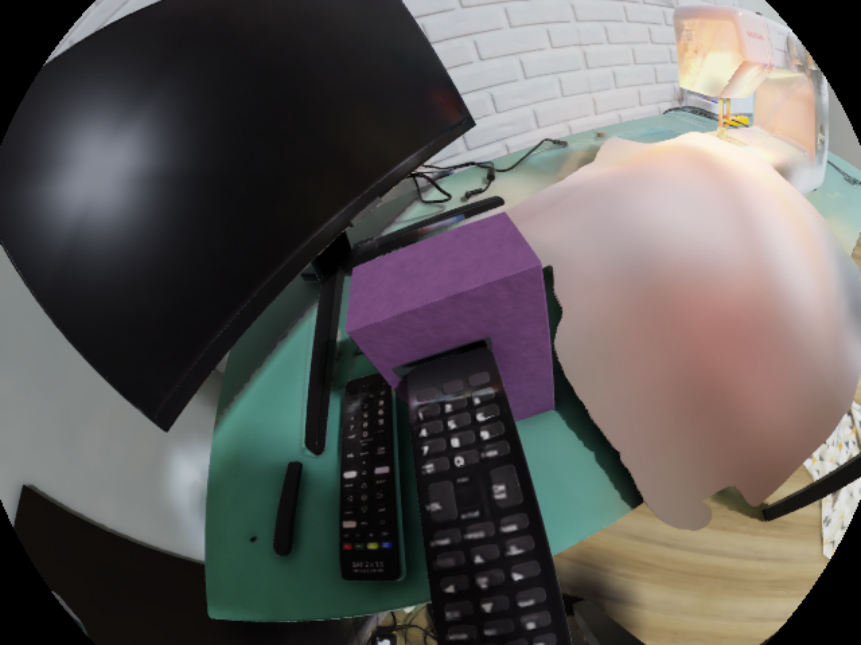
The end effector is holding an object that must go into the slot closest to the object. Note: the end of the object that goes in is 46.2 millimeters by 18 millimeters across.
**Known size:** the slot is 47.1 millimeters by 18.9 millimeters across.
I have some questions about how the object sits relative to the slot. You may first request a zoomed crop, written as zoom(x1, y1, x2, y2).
zoom(240, 245, 640, 645)
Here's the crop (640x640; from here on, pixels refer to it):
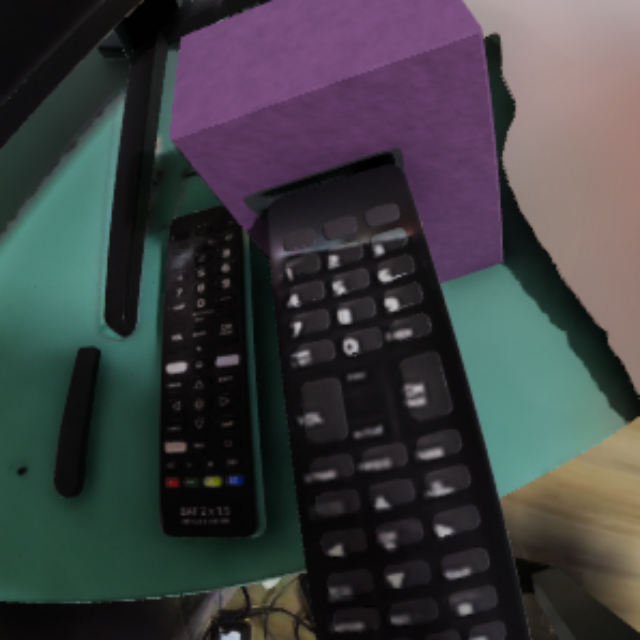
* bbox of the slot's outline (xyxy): [255, 154, 396, 221]
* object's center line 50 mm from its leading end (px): [366, 335]
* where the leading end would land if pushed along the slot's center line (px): [337, 193]
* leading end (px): [337, 194]
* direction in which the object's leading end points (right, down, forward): [-0.12, -0.69, 0.71]
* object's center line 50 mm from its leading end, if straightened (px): [366, 335]
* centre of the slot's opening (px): [328, 191]

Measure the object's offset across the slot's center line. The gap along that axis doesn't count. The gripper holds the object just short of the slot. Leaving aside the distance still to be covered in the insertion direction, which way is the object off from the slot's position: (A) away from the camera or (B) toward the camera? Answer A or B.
A

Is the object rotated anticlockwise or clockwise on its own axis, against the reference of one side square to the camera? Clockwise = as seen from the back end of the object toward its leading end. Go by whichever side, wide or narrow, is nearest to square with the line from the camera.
anticlockwise

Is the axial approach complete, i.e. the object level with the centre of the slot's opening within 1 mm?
yes
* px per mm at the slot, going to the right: 3.1

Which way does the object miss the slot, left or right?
right

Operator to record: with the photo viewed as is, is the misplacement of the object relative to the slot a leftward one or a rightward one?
Rightward
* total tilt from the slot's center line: 0.3°
